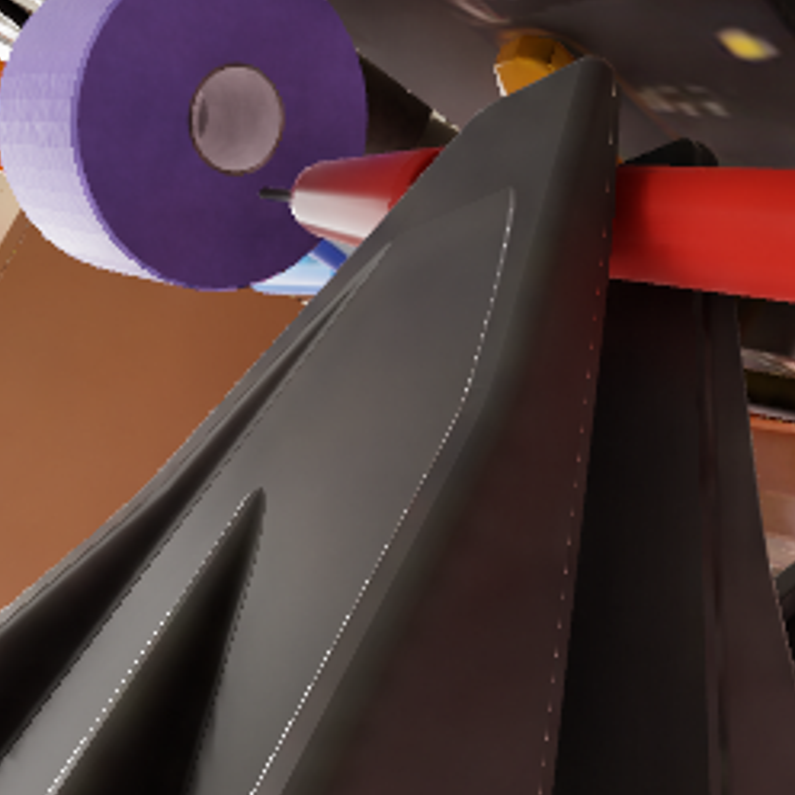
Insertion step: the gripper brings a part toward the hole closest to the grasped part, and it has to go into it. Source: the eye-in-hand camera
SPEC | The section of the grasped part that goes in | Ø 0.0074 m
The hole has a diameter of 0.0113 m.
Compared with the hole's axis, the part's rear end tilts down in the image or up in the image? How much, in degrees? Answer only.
up, 1°
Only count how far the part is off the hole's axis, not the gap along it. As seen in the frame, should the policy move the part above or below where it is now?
Above
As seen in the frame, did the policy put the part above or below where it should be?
Below
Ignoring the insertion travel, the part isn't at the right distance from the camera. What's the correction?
Bring it closer to the camera.
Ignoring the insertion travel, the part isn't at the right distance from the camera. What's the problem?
It's too far from the camera.
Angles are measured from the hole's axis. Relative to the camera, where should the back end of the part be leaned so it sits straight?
Away from the camera
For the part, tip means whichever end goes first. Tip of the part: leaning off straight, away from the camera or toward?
Away
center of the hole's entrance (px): (237,119)
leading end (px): (258,193)
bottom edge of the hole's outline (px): (233,171)
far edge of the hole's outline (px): (280,123)
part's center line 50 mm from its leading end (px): (569,217)
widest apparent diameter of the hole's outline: 104 px
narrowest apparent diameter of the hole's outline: 88 px
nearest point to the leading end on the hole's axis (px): (247,119)
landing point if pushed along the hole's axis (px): (249,192)
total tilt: 9°
